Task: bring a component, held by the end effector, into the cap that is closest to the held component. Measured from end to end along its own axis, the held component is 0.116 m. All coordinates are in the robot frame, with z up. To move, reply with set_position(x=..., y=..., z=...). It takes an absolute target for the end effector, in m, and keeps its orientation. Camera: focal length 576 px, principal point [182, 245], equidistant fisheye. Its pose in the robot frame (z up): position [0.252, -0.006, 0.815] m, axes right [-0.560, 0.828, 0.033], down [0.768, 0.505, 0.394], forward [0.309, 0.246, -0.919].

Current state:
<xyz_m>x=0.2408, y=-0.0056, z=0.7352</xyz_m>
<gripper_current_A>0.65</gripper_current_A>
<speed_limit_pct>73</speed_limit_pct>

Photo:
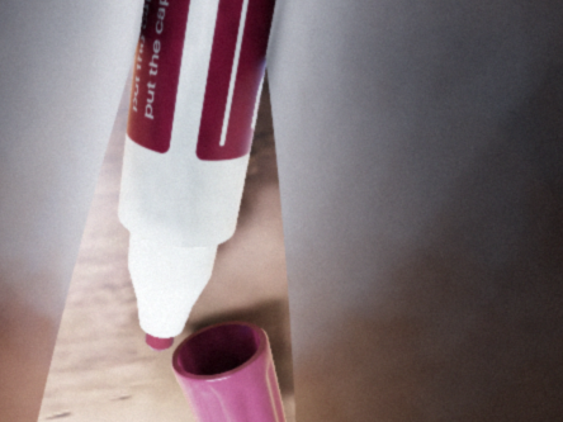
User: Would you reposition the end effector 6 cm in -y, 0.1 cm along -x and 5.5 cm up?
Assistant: set_position(x=0.2398, y=-0.0656, z=0.7902)
